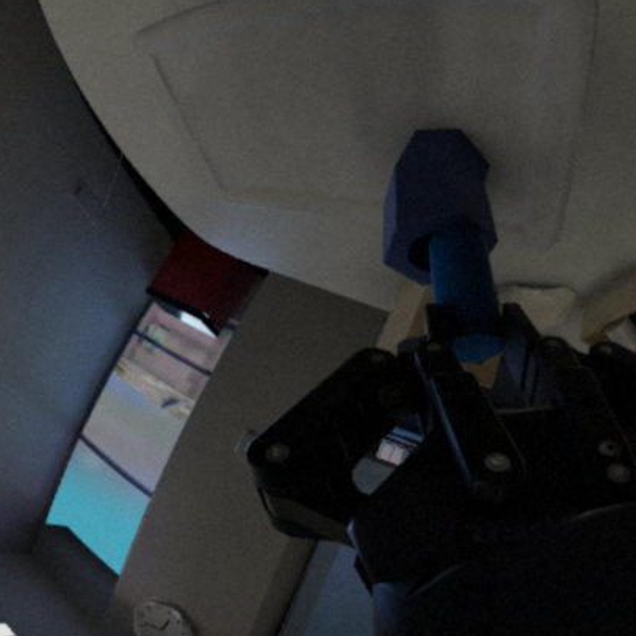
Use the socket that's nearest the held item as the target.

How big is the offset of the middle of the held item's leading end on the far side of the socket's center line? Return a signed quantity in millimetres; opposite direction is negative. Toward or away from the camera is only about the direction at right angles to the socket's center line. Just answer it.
-8
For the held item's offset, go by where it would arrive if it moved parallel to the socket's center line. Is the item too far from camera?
No
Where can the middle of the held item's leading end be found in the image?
[457, 244]
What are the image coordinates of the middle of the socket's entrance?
[439, 253]
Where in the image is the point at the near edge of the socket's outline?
[436, 231]
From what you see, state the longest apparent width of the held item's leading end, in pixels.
57
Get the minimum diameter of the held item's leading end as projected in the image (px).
36
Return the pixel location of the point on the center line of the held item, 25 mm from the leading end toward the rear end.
[463, 284]
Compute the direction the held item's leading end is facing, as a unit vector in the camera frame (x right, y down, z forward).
[-0.04, -0.82, 0.56]
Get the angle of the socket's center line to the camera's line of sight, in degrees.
51
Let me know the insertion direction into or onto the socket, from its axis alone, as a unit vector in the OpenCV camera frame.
[-0.03, -0.82, 0.58]
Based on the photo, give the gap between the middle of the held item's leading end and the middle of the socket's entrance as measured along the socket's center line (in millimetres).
2
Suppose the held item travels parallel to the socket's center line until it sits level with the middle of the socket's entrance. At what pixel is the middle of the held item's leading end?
[456, 241]
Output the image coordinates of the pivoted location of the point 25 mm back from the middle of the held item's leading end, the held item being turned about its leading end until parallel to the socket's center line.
[462, 284]
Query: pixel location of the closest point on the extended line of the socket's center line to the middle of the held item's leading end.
[439, 255]
